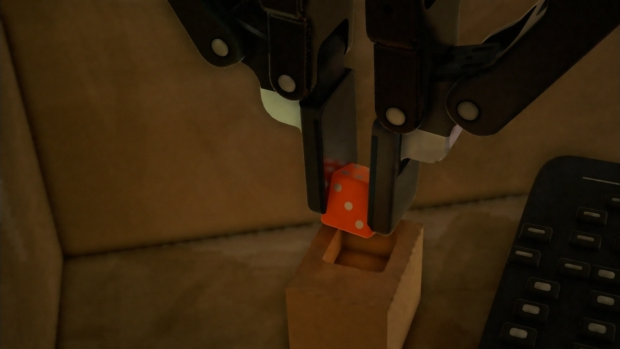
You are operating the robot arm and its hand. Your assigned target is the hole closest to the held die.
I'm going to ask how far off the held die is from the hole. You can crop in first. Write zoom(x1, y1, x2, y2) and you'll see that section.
zoom(250, 160, 400, 310)
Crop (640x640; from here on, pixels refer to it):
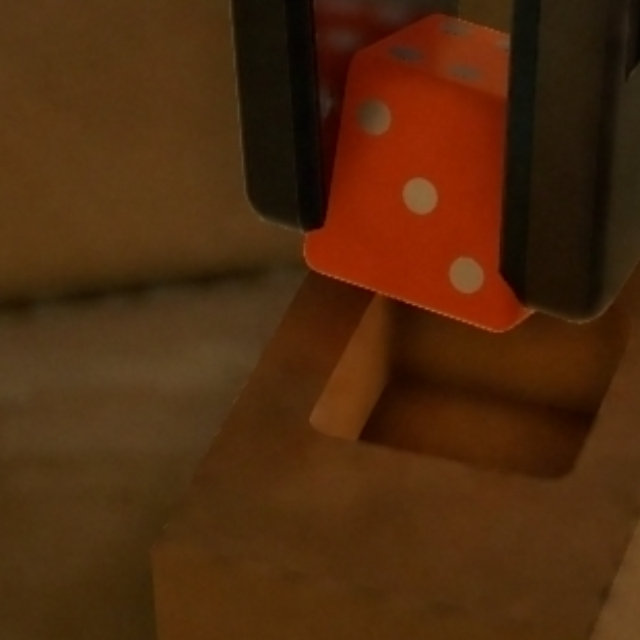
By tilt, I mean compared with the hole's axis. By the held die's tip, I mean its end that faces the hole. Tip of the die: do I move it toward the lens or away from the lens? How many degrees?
Away from the lens, 17°
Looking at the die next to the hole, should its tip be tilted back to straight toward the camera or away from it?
Its tip should be tilted back away from the camera.
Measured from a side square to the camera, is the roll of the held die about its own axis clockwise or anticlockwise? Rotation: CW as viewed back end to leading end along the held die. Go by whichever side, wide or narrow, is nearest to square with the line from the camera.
clockwise
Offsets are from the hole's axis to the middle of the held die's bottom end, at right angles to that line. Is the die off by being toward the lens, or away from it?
Away from the lens, 5 mm.
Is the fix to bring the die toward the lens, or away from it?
Toward the lens, 5 mm.
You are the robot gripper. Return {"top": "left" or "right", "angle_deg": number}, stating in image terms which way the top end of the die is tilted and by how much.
{"top": "right", "angle_deg": 11}
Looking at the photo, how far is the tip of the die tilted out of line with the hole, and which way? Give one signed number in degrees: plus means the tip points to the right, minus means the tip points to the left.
-11°
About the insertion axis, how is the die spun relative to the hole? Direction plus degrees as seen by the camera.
CW 7°
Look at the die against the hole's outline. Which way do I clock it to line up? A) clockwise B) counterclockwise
B
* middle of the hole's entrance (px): (474, 372)
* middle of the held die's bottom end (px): (444, 276)
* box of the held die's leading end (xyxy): [292, 214, 591, 343]
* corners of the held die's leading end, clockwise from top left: (292, 270), (387, 214), (591, 282), (506, 343)
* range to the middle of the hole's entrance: 24.6 cm
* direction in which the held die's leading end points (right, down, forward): [-0.17, 0.94, 0.30]
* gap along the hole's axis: 4 mm
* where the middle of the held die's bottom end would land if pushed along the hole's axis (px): (445, 325)
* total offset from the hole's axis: 5 mm
